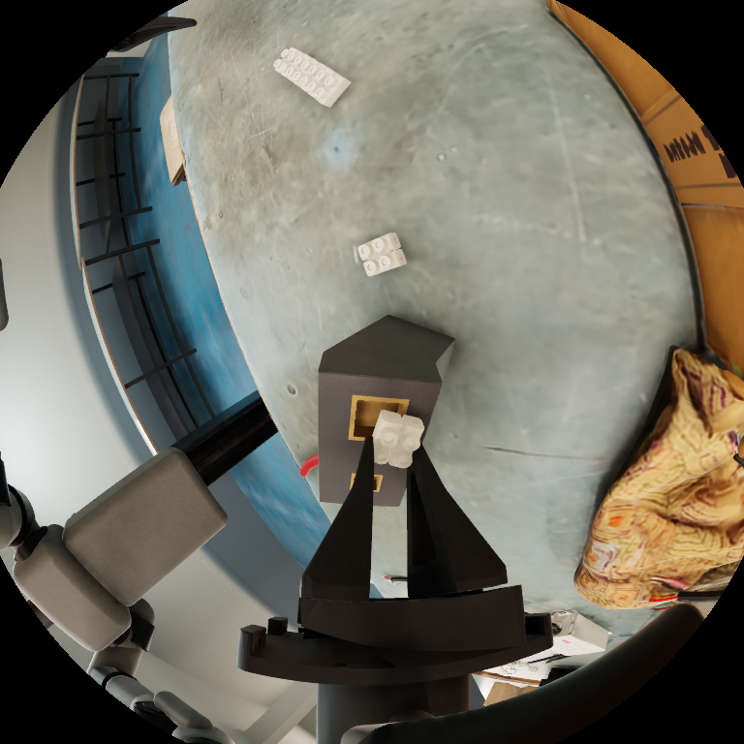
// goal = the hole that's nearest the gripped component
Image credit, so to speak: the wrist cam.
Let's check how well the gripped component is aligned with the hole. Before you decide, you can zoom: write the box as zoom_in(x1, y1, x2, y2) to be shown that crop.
zoom_in(320, 360, 480, 520)
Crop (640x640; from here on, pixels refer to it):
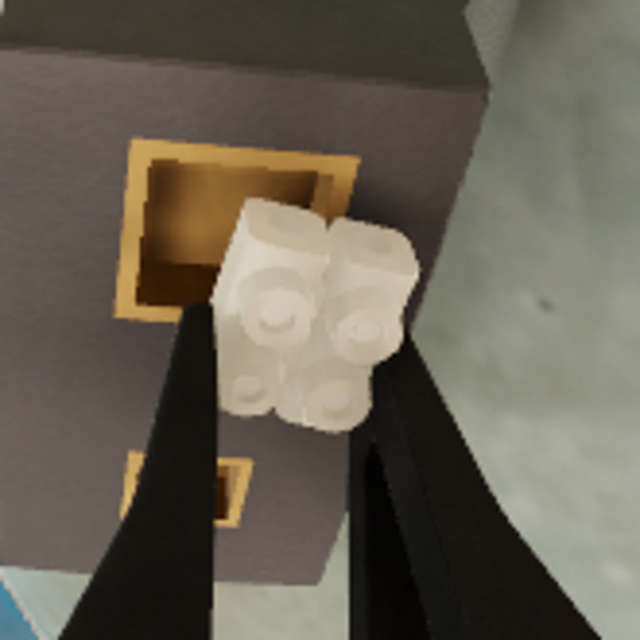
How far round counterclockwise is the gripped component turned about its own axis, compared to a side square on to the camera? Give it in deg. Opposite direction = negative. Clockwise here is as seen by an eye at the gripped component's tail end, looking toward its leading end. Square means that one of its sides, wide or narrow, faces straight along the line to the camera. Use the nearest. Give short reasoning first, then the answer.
Across its leading end, its midline runs from x=216, y=276 to x=371, y=310
Square to the camera, that would run from x=214, y=308 to x=376, y=278
So it's rolled about 27° clockwise
=> -27
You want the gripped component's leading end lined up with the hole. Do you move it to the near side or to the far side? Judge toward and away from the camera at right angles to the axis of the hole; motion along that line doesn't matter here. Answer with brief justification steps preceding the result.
Leading end at x=295, y=294, hole at x=230, y=243
Gap along the axis ≈ 4.6 mm
Pushed straight in, it lands at x=293, y=268
Its miss has a component of 29.5 px to the far side
Scale that way ≈ 5.73 px/mm
Offset = 29.5 / 5.73 = 5.1 mm
=> Near side
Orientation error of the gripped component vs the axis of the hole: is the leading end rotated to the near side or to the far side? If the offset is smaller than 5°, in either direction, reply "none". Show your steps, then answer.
If it were straight, the gripped component would be seen about 46° from end-on
It's seen about 34° from end-on
Its tail end leans 46 - 34 = 12° to the near side, so its leading end points to the far side
=> Far side
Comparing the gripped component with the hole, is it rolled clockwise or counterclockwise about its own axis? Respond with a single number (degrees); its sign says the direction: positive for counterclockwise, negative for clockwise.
-10
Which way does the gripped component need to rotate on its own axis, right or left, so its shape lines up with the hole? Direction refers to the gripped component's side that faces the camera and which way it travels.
Left
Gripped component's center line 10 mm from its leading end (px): x=303, y=341
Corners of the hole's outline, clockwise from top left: x=150, y=158, x=335, y=174, x=300, y=317, x=134, y=304
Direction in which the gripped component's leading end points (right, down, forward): [-0.04, -0.36, 0.93]
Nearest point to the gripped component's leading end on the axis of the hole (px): x=230, y=268
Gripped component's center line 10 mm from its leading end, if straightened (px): x=300, y=354
